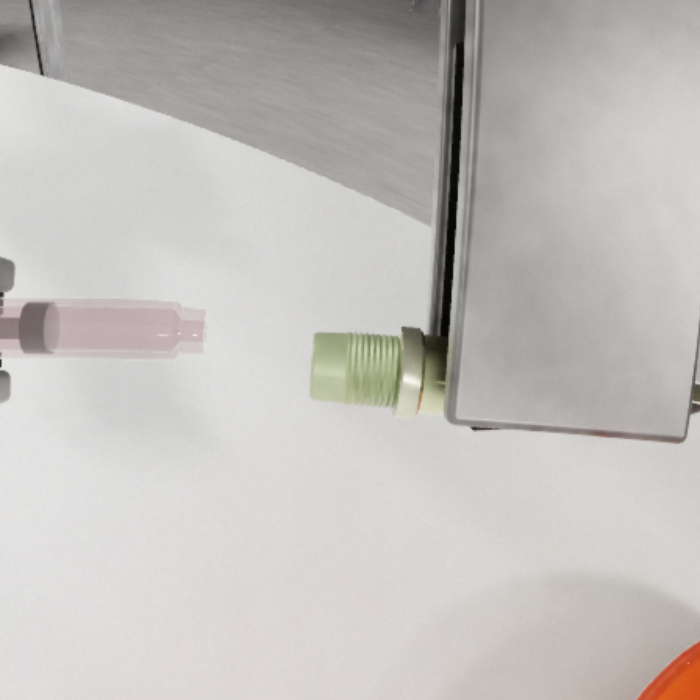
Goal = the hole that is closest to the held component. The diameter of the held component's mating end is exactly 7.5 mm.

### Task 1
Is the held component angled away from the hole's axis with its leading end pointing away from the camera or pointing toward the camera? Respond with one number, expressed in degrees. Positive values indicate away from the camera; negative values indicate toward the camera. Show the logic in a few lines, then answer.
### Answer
Leading end at (205, 331)
20 mm back along its center line: (49, 328)
If it were straight, that would be at (55, 329)
The difference has a component of 6.7 px toward the camera
At about 3.2 px/mm, that's 6.7 / 3.2 = 2.1 mm
Its tail end leans asin(2.1 / 20) = 6° that way, so its leading end points away from the camera
Final answer: 6

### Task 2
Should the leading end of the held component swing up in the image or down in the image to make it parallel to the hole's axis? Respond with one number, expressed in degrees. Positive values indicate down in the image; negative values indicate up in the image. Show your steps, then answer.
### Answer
Leading end at (205, 331)
20 mm back along its center line: (49, 328)
If it were straight, that would be at (55, 329)
The difference has a component of 0.4 px up in the image
At about 7.91 px/mm, that's 0.4 / 7.91 = 0.1 mm
Its tail end leans asin(0.1 / 20) = 0° that way
Final answer: 0

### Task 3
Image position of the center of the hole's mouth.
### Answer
(311, 366)

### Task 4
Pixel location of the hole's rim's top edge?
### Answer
(314, 336)

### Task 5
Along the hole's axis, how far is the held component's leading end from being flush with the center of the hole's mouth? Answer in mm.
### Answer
13.2 mm

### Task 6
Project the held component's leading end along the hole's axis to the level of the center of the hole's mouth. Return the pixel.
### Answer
(313, 337)
